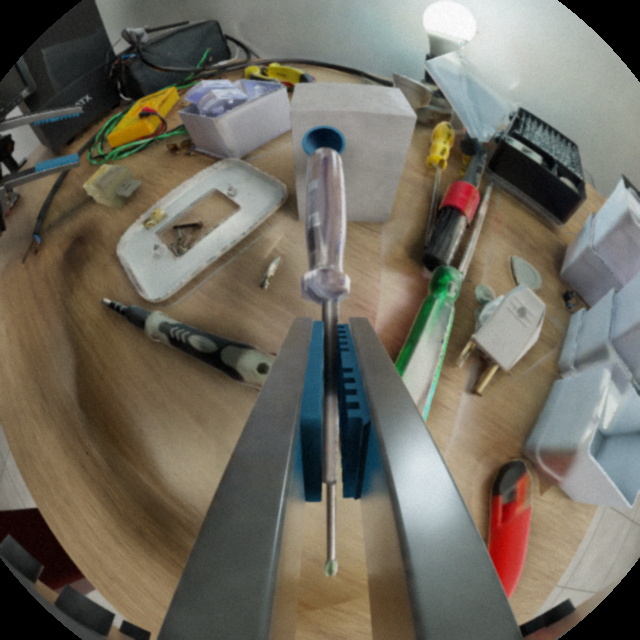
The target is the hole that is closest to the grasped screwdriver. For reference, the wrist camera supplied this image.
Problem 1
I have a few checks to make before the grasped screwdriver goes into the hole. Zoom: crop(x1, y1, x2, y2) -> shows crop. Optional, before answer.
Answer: crop(220, 90, 410, 280)
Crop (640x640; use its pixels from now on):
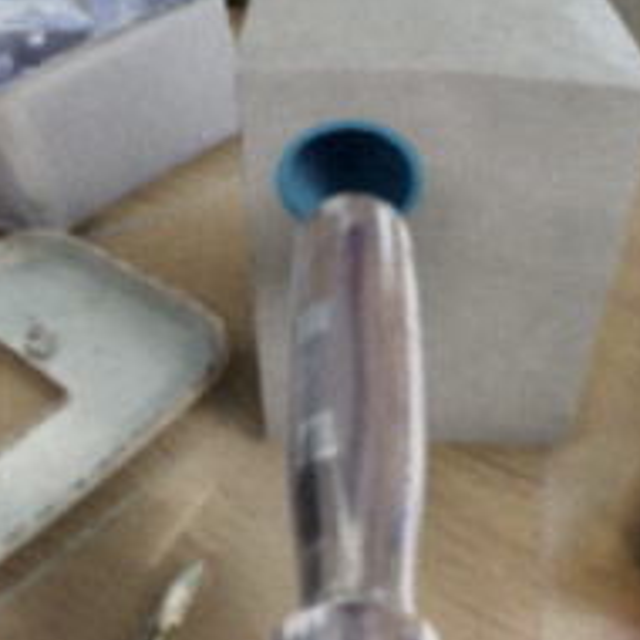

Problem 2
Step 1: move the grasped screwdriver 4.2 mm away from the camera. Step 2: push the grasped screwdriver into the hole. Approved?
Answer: Not yet. That move goes the wrong way. Shift the grasped screwdriver 4.2 mm towards the camera. Then guide it straight in.

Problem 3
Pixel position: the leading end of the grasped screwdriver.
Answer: [352, 226]

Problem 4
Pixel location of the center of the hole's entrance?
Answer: [349, 181]

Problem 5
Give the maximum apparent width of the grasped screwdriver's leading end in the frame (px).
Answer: 98

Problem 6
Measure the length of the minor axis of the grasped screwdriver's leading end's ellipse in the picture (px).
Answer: 76

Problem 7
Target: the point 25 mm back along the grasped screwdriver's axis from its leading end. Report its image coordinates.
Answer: [354, 330]

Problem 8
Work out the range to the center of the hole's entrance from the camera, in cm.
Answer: 15.1 cm

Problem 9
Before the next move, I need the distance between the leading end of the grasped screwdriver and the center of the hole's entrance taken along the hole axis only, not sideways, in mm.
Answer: 7.1

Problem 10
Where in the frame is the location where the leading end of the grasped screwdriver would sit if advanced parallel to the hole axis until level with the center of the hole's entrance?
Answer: [352, 202]
